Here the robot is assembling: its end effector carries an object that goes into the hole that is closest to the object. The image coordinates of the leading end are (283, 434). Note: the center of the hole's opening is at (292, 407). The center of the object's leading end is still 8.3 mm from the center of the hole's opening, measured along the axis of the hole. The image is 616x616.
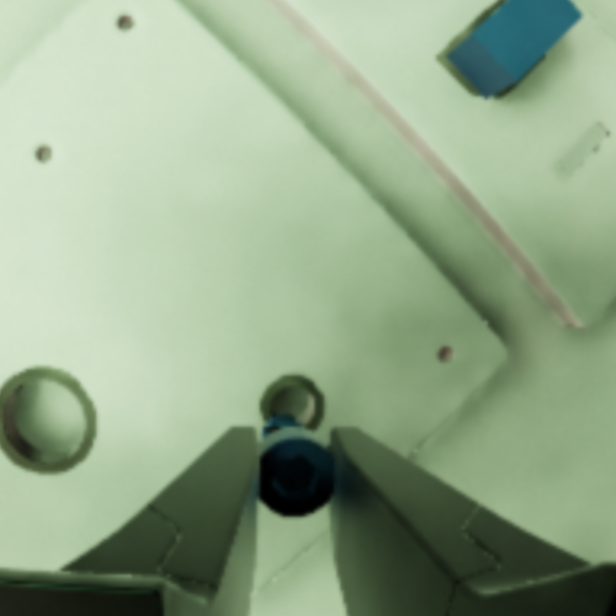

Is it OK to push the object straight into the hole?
No. Shift the object 2.4 mm to the right and 3.3 mm toward the top of the picture. Then push it straight in.

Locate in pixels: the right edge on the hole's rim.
(315, 407)

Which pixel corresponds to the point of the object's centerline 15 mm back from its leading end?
(289, 456)

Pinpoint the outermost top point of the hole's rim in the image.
(293, 385)

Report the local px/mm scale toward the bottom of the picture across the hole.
5.1

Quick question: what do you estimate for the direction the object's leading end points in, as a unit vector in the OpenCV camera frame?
[0.00, -0.09, 1.00]

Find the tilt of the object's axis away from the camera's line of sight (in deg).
14

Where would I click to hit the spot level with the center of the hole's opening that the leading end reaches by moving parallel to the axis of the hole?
(279, 424)
